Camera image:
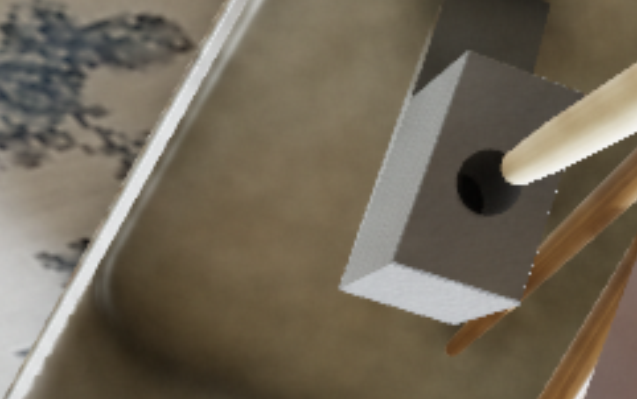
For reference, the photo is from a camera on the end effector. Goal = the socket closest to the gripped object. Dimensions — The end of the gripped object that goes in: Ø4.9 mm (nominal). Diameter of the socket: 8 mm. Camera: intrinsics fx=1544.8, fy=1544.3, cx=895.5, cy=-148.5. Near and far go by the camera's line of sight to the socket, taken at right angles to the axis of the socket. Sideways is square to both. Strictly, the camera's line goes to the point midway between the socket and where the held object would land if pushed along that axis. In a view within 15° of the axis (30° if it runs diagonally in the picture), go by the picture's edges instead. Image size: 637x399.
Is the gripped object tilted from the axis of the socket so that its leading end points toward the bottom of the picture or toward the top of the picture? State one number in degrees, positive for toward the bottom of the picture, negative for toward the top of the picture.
1

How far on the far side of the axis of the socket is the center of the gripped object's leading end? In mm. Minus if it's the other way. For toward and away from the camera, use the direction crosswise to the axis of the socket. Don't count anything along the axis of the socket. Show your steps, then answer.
Leading end at (516, 168), socket at (489, 182)
Gap along the axis ≈ 20.7 mm
Pushed straight in, it lands at (466, 195)
Its miss has a component of 26.5 px to the near side
Scale that way ≈ 8.39 px/mm
Offset = 26.5 / 8.39 = 3.2 mm
Answer: -3.2

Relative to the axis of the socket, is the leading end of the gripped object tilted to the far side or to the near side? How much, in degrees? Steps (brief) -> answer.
If it were straight, the gripped object would be seen about 18° from end-on
It's seen about 17° from end-on
Its rear end leans 18 - 17 = 1° to the near side, so its leading end points to the far side
Answer: Far side, 1 deg

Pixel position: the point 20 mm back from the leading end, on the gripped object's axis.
(571, 136)

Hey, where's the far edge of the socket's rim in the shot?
(518, 166)

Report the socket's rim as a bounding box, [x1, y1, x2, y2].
[456, 149, 522, 215]

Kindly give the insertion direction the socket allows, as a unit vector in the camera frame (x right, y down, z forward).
[-0.49, 0.32, 0.81]

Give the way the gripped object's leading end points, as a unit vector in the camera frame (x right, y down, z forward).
[-0.47, 0.33, 0.82]

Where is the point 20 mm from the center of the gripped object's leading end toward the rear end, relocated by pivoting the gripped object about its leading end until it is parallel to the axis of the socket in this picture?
(574, 136)
